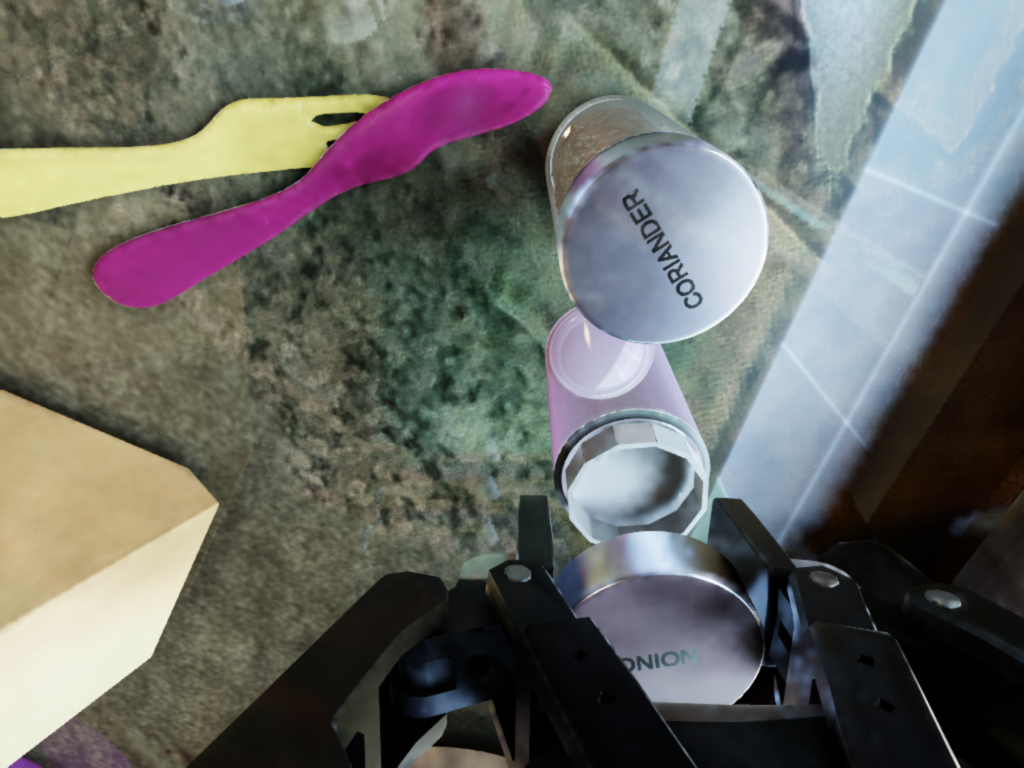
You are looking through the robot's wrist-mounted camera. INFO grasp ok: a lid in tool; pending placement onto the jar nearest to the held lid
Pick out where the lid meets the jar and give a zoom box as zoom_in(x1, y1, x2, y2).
zoom_in(430, 360, 830, 760)
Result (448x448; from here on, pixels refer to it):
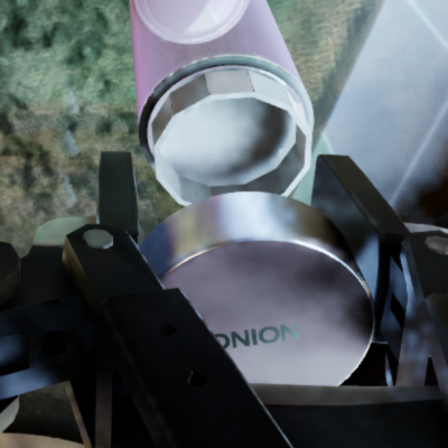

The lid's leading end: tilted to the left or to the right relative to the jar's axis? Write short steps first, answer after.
Leading end at (239, 283)
10 mm back along its center line: (250, 323)
If it were straight, that would be at (248, 327)
The difference has a component of 2.0 px to the right
At about 5.6 px/mm, that's 2.0 / 5.6 = 0.4 mm
Its back end leans asin(0.4 / 10) = 2° that way, so its leading end points to the left
Final answer: left

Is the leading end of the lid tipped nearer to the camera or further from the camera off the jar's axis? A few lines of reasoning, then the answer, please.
If it were straight, the lid would be seen about 50° from end-on
It's seen about 45° from end-on
Its back end leans 50 - 45 = 5° nearer to the camera, so its leading end points further from the camera
Final answer: further

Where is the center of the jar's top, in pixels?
(232, 157)

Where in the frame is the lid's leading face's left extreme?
(130, 305)

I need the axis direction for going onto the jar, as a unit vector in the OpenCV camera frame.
[0.01, -0.49, 0.87]

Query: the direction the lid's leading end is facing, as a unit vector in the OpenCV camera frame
[0.00, -0.41, 0.91]

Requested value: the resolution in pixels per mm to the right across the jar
4.3

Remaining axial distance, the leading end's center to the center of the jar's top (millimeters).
36.2 mm

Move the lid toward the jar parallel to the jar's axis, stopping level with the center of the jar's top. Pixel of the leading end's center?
(213, 160)

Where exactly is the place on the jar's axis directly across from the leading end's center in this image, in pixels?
(262, 279)
